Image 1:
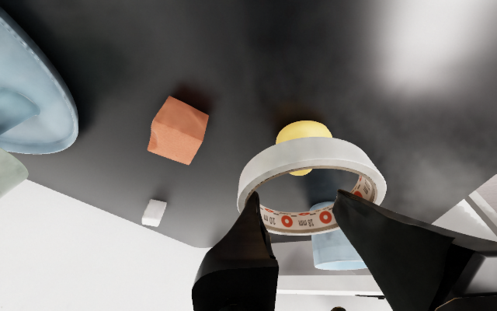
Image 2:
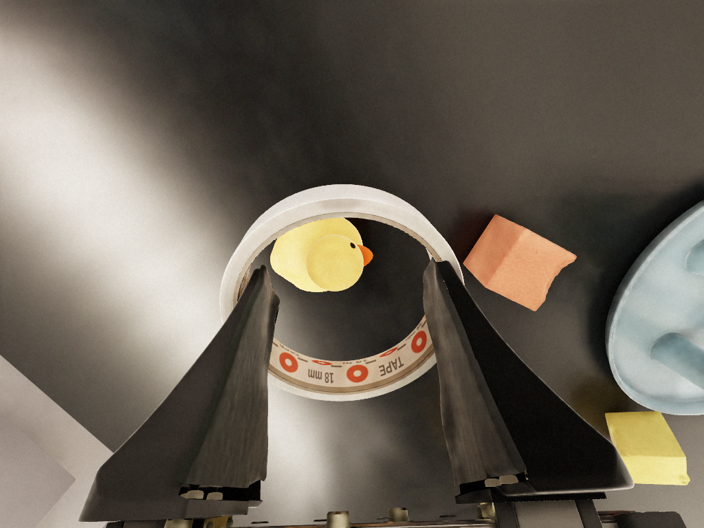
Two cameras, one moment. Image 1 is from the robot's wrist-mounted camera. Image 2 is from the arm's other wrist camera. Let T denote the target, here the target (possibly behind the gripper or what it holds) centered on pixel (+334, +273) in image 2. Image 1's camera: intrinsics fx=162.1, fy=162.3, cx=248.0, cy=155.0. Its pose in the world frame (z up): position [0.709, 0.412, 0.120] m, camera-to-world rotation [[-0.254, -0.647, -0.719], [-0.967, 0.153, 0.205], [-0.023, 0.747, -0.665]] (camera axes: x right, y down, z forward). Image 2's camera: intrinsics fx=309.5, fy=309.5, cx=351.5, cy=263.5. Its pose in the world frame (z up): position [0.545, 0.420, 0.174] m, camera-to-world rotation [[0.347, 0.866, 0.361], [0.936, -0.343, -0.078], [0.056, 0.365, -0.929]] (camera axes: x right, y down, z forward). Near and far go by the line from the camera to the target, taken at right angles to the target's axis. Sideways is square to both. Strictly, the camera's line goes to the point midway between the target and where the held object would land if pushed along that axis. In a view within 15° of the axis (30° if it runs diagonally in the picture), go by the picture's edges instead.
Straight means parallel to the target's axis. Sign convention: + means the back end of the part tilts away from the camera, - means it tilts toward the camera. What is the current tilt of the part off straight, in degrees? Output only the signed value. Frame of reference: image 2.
+6

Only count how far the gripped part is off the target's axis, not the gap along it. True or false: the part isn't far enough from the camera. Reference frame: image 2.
False

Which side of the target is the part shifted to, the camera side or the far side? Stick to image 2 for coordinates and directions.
The far side, 2 mm.
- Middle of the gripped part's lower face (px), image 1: [300, 185]
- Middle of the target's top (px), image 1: [300, 172]
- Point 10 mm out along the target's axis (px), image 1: [303, 182]
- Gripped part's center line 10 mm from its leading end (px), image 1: [303, 197]
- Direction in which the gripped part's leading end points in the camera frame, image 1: [0.03, -0.68, 0.74]
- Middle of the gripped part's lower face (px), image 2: [343, 291]
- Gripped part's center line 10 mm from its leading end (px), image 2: [344, 305]
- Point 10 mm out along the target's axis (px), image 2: [334, 282]
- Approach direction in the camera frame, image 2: [-0.06, -0.36, 0.93]
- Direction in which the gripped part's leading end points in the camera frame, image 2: [-0.08, -0.45, 0.89]
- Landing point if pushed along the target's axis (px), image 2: [342, 277]
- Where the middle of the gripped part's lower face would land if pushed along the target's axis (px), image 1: [297, 169]

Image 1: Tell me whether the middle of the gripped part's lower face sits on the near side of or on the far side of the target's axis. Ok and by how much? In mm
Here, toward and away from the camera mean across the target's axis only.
4 mm to the near side

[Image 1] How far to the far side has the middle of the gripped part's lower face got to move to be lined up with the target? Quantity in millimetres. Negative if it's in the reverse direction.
4
